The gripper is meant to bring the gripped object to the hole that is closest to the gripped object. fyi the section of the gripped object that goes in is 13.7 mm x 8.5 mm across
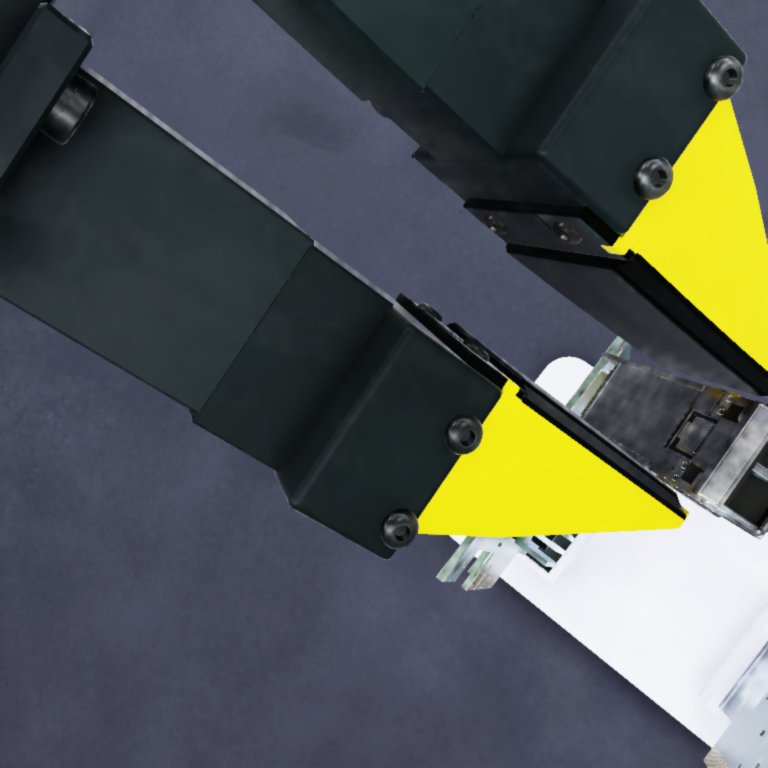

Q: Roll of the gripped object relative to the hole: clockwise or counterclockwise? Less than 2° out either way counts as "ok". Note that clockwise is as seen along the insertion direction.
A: Counterclockwise

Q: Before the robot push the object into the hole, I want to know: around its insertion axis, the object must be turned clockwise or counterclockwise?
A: Clockwise

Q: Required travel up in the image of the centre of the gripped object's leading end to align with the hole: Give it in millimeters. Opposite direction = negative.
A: 0

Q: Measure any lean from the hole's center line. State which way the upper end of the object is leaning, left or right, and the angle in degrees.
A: Right, 19 degrees

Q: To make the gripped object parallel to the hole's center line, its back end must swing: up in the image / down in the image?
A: Up

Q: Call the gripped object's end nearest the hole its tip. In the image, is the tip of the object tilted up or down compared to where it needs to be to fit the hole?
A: up

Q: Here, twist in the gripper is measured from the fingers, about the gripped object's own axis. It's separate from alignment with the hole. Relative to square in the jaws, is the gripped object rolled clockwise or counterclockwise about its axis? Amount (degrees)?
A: 1° counterclockwise

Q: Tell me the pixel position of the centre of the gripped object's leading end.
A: [599, 395]

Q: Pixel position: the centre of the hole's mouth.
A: [600, 413]

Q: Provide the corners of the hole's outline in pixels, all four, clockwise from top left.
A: [601, 370], [643, 398], [600, 456], [558, 427]

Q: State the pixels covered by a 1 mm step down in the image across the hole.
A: 5.1

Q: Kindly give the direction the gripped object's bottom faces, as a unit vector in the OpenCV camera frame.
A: [-0.11, -0.15, 0.98]

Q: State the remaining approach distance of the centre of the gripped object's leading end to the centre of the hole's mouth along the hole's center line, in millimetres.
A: Hard to tell from nearly end-on: about 12 to 32 mm. A look from the side would settle it.

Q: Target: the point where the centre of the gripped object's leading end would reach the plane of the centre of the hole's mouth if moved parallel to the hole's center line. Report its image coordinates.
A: [599, 412]

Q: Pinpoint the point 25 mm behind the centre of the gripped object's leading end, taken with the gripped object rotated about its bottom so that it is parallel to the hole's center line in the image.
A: [598, 363]

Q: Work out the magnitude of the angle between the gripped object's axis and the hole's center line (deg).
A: 28
